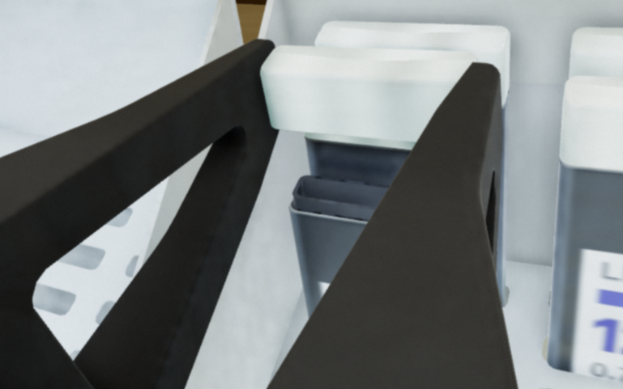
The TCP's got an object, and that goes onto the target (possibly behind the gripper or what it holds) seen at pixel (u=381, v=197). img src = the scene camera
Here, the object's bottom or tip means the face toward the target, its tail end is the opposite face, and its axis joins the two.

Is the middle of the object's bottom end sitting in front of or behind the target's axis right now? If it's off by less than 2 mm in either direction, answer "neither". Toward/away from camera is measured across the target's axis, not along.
neither
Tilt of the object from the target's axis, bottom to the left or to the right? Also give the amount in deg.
2 deg right
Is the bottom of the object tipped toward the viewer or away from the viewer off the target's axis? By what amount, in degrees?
1 deg away
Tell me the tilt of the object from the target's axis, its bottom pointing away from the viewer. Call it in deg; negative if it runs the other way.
+1
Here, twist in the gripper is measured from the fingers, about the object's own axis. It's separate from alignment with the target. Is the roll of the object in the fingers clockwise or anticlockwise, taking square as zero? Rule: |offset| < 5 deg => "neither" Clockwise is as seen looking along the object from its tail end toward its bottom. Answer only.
Anticlockwise
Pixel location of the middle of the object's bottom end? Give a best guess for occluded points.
[371, 122]
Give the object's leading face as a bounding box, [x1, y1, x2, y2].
[268, 100, 483, 148]
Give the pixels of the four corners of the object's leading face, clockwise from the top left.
[283, 100], [483, 114], [474, 148], [268, 130]
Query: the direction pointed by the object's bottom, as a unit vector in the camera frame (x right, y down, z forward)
[0.25, 0.79, 0.55]
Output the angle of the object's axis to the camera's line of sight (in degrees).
52
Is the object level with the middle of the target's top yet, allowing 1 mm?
No
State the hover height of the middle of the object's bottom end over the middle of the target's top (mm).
15.9
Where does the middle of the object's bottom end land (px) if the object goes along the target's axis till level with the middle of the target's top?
[377, 197]
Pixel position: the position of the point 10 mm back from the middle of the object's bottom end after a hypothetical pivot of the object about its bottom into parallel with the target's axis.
[366, 70]
